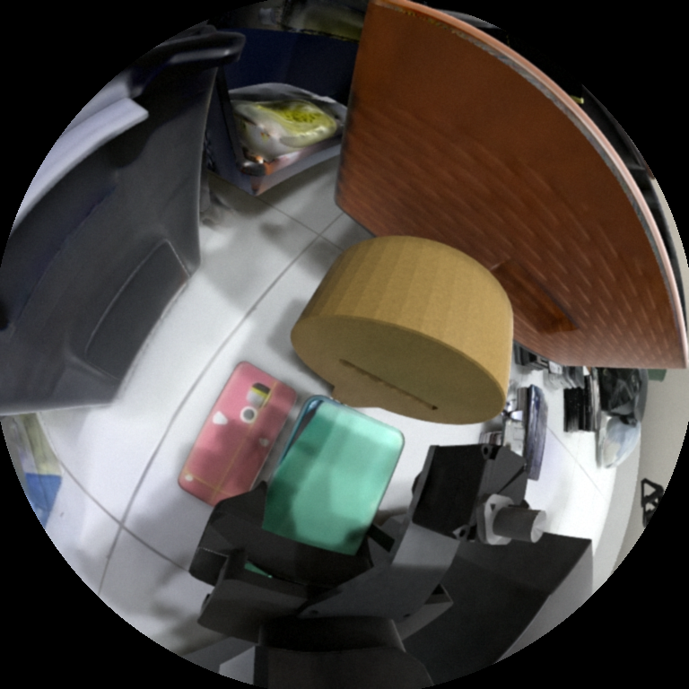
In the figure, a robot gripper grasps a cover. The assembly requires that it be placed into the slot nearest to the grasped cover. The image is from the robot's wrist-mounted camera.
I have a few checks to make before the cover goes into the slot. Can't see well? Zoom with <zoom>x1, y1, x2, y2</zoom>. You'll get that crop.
<zoom>220, 370, 470, 620</zoom>
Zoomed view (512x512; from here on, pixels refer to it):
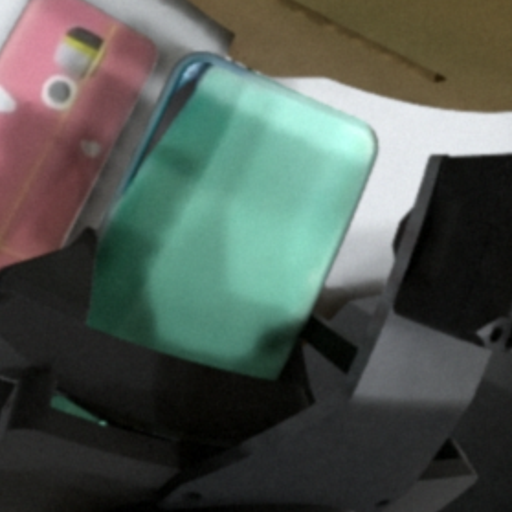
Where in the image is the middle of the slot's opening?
[350, 35]
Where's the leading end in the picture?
[290, 89]
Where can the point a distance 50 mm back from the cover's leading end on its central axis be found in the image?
[233, 221]
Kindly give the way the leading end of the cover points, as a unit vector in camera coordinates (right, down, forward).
[0.39, -0.84, 0.38]
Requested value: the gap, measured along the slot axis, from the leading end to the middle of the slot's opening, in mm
22.9 mm
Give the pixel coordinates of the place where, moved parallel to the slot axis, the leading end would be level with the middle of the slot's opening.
[314, 30]
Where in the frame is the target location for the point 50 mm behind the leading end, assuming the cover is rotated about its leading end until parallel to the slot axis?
[232, 221]
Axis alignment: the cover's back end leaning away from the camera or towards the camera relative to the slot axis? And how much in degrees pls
Away, 1°
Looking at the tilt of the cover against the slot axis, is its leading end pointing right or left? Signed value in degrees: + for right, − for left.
0
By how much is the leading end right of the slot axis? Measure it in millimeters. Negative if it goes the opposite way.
-12.5
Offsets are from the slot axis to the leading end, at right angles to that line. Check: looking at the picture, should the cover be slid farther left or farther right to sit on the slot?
Farther right
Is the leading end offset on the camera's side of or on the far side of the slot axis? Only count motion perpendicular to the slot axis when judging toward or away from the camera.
Far side
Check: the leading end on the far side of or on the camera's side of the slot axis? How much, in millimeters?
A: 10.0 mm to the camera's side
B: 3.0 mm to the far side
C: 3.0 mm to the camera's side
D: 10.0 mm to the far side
D
